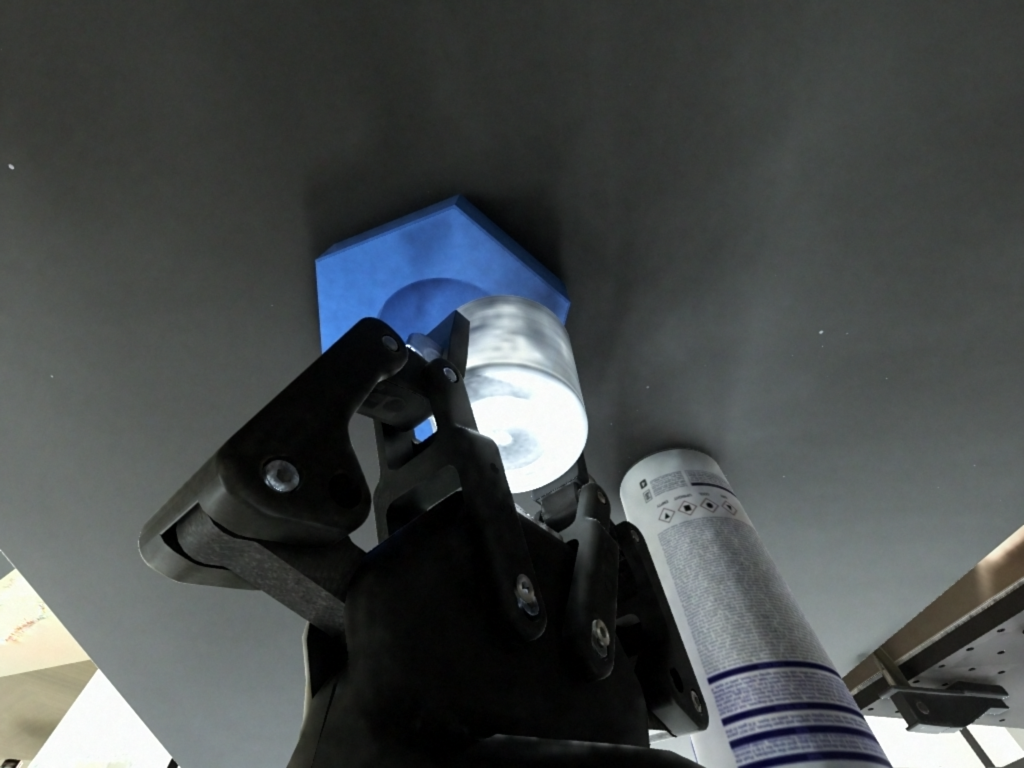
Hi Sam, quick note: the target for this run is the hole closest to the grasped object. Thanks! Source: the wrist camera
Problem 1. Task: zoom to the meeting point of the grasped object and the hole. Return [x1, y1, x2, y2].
[290, 200, 780, 690]
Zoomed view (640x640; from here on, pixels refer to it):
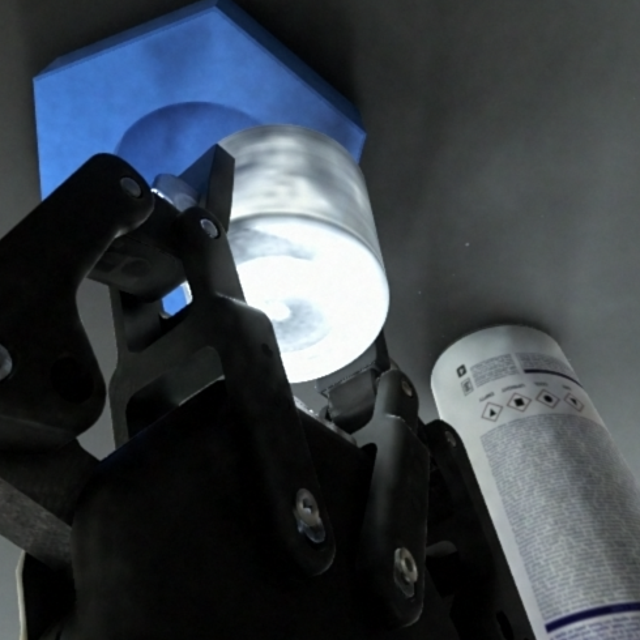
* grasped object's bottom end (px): (270, 206)
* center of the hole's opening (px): (196, 191)
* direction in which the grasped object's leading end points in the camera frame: [-0.01, -0.59, 0.80]
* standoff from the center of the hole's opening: 0.24 cm
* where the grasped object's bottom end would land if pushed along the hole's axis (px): (270, 202)
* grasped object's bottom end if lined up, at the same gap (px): (195, 194)
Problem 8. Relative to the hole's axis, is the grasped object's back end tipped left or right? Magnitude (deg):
1 degree right
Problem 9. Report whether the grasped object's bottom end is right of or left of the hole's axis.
right
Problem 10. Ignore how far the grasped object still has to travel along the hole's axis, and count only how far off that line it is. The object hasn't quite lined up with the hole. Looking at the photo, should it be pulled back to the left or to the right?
It should be pulled back to the left.
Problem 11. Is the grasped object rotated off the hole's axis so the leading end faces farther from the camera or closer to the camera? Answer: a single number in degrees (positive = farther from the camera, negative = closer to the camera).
-3
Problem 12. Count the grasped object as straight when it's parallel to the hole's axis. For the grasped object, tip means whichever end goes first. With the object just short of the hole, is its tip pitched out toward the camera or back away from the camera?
Out toward the camera
